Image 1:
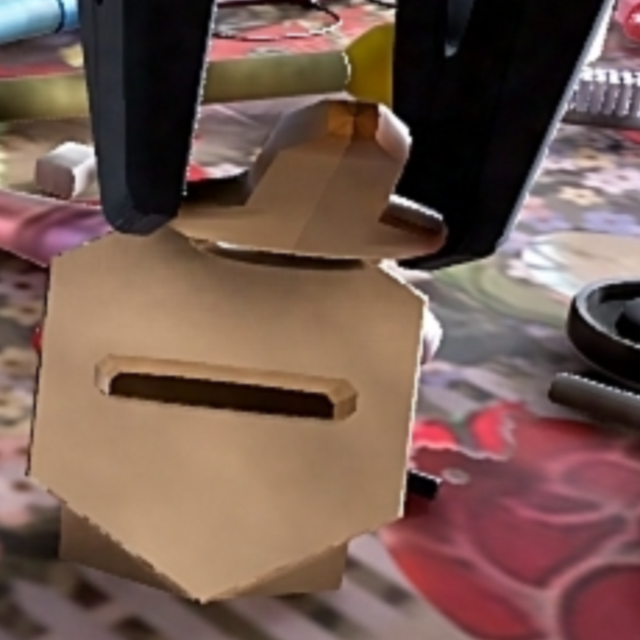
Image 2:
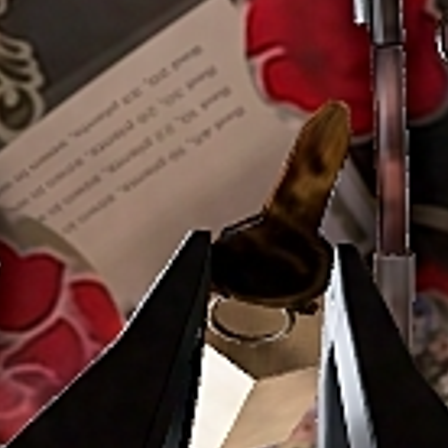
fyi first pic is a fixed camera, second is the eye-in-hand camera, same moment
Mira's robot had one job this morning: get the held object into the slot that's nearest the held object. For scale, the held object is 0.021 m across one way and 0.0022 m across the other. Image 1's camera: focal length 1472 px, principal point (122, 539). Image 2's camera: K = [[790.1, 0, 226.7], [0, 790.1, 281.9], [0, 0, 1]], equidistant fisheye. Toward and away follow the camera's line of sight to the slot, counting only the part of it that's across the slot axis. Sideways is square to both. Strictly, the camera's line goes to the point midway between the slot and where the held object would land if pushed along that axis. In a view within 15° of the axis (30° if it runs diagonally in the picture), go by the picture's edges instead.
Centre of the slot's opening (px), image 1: (225, 387)
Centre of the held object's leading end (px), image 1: (280, 259)
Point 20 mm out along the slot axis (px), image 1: (230, 371)
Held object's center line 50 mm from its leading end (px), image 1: (342, 140)
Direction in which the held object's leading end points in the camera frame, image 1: [0.04, -0.07, 1.00]
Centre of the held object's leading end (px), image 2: (239, 341)
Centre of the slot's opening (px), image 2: (262, 297)
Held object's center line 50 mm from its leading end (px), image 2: (327, 134)
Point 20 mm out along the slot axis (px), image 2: (293, 229)
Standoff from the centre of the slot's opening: 0 mm
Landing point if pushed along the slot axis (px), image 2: (239, 342)
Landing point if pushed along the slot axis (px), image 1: (280, 260)
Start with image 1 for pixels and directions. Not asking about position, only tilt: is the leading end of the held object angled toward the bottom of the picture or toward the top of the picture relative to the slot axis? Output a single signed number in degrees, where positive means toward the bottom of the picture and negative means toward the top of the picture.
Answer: -1
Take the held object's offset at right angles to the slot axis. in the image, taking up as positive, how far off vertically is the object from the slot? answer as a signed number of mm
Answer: +11 mm
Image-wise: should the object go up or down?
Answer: Down
